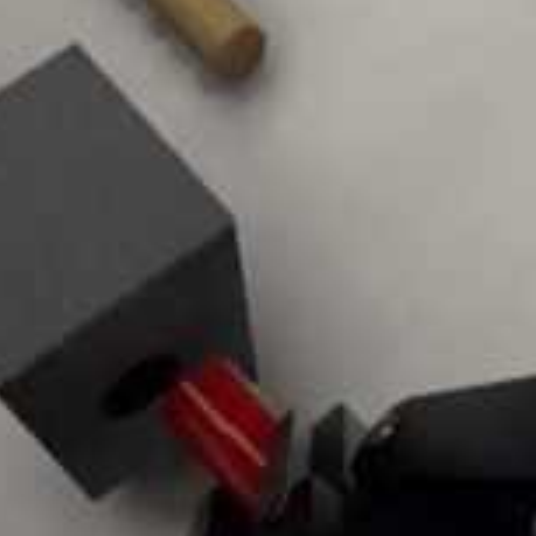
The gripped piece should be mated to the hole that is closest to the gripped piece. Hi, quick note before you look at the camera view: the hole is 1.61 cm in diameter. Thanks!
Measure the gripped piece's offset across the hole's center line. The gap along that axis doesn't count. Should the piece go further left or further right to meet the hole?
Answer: left
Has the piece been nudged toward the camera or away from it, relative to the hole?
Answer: Away from it
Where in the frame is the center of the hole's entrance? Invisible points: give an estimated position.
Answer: (140, 387)
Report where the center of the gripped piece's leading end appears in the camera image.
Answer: (195, 388)
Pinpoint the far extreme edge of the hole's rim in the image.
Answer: (153, 400)
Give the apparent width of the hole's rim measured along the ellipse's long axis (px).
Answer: 92
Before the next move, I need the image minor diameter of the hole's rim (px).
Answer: 39
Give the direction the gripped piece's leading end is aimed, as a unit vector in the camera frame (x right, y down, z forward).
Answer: [-0.64, -0.75, 0.16]
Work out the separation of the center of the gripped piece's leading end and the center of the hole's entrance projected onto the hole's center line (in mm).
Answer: 5.8
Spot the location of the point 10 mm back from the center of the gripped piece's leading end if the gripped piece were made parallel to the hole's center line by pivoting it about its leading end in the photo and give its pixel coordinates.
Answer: (230, 430)
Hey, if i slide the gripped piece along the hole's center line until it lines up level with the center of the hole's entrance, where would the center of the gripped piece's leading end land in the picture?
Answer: (176, 365)
